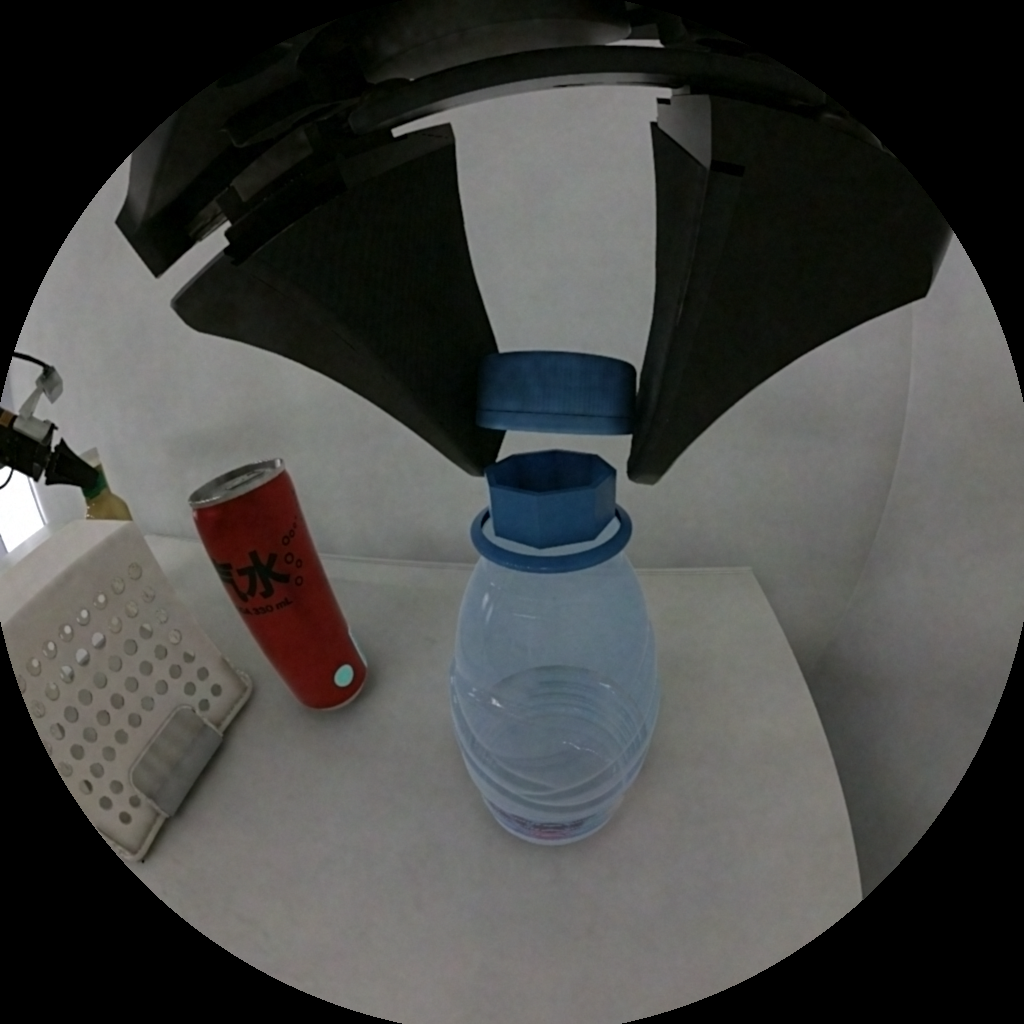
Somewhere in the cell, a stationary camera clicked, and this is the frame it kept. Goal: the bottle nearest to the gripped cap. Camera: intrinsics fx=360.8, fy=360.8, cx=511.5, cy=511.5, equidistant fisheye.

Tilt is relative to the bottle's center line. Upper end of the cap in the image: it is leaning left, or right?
right

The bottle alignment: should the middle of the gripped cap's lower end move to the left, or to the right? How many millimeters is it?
1.9 mm left

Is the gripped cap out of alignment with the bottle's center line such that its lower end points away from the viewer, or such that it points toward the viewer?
Toward

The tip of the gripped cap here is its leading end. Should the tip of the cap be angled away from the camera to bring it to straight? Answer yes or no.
yes

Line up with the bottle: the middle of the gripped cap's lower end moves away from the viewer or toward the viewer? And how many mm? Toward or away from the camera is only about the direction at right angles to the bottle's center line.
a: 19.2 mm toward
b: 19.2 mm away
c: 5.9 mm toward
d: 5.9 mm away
c

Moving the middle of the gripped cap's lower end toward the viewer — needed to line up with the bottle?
Yes
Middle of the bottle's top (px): (548, 467)
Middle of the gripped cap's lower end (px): (555, 426)
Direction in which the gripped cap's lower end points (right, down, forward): [-0.03, 0.95, 0.31]
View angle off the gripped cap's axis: 86°
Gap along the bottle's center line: 6.5 mm
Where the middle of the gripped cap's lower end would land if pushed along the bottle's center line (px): (557, 457)
